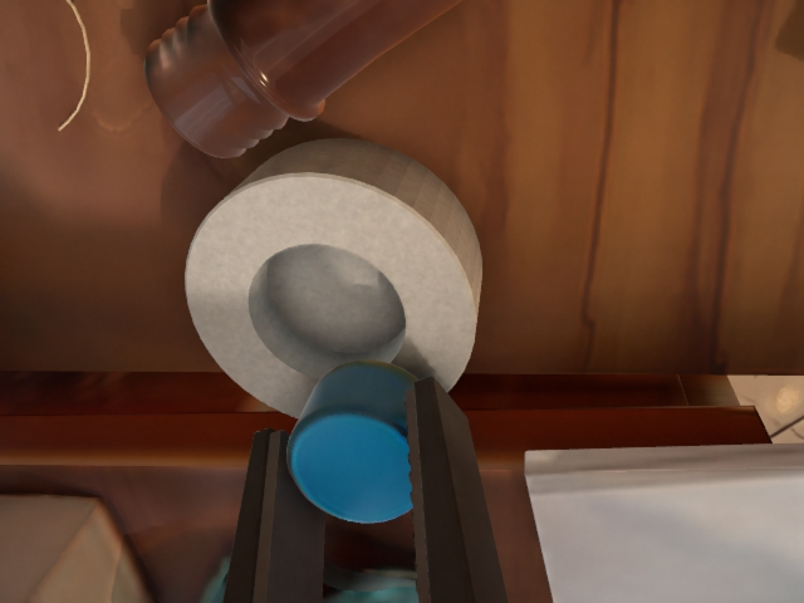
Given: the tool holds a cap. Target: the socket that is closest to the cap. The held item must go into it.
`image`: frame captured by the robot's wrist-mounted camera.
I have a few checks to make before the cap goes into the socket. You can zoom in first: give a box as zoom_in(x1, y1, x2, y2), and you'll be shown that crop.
zoom_in(200, 173, 630, 603)
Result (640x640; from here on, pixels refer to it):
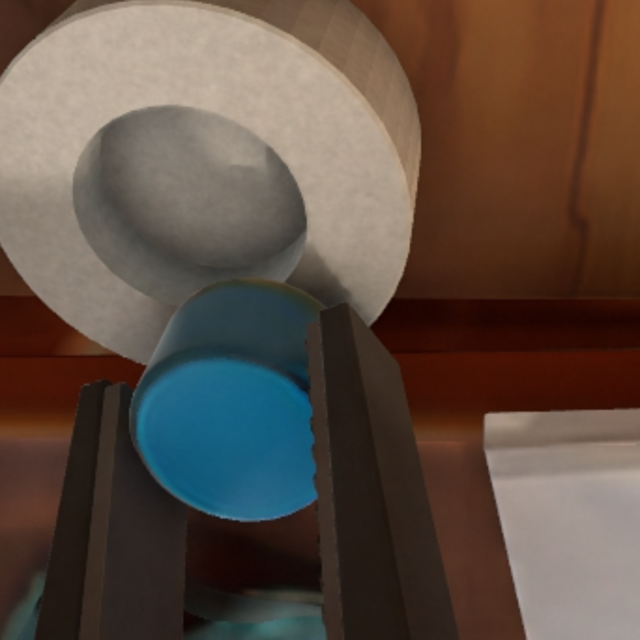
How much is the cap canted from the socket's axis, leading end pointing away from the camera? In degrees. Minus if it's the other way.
6
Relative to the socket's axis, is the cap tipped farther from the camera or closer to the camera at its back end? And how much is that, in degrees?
6° closer
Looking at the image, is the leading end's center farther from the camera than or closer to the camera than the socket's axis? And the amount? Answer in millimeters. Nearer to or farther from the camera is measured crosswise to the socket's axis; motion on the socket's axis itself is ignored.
20.4 mm farther
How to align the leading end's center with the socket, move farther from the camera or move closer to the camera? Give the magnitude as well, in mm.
20.4 mm closer
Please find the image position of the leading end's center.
(259, 359)
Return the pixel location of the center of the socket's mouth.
(187, 214)
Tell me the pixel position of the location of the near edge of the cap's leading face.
(292, 284)
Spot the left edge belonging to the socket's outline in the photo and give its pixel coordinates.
(74, 169)
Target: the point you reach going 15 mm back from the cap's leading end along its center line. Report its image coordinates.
(240, 417)
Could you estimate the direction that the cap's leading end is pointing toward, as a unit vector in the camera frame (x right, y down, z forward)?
[0.15, -0.42, 0.90]
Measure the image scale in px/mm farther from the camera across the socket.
5.1
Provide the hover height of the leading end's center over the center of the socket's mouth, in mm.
2.9
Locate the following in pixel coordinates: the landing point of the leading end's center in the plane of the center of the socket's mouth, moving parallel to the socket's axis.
(262, 348)
